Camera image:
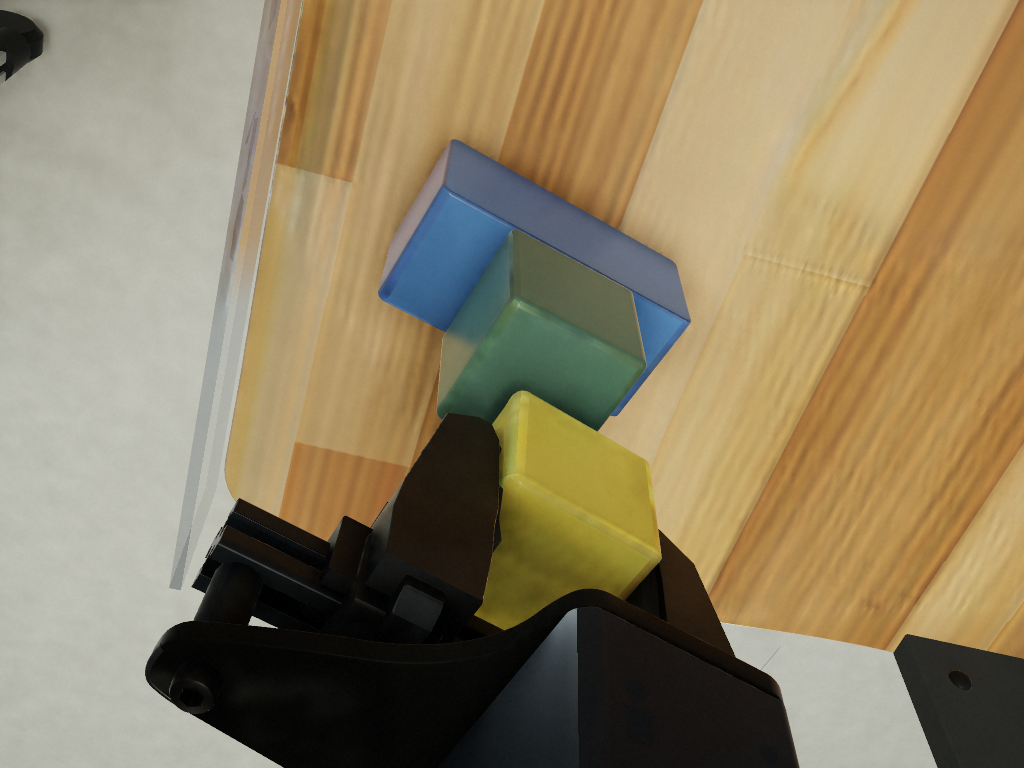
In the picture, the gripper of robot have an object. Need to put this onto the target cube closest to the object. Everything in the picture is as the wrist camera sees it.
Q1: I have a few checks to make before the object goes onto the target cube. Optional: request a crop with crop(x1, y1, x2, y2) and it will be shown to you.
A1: crop(250, 190, 730, 670)
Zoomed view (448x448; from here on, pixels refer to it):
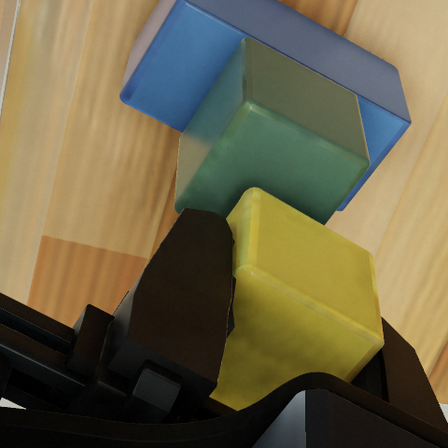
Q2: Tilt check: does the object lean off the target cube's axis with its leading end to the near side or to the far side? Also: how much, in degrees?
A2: far side, 5°
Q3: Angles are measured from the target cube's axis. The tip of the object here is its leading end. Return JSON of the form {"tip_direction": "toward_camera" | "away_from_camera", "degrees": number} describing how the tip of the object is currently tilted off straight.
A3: {"tip_direction": "away_from_camera", "degrees": 5}
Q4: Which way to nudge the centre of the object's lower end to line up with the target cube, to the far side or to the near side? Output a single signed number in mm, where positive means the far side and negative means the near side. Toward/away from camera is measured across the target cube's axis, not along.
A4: -14
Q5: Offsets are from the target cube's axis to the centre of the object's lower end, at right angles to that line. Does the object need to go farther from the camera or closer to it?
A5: Closer to the camera, by 14 mm.
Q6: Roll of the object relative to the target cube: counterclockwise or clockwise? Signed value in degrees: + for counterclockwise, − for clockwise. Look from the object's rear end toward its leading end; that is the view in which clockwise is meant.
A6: -2
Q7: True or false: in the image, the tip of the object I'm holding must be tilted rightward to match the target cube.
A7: False
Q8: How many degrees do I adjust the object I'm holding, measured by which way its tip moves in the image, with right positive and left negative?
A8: -2°
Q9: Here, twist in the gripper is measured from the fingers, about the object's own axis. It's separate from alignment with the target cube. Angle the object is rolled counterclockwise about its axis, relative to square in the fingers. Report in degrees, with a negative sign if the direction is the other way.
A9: -1
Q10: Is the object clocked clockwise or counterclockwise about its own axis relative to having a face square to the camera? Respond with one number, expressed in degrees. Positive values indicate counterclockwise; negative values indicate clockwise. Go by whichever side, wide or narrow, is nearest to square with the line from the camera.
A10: -32
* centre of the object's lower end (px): (272, 272)
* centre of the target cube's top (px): (270, 190)
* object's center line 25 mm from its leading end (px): (270, 349)
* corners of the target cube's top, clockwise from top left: (246, 100), (374, 165), (292, 271), (171, 214)
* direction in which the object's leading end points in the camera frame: [0.04, -0.48, 0.88]
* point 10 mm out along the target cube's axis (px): (272, 219)
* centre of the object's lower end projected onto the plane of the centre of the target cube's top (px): (271, 245)
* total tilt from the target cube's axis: 5°
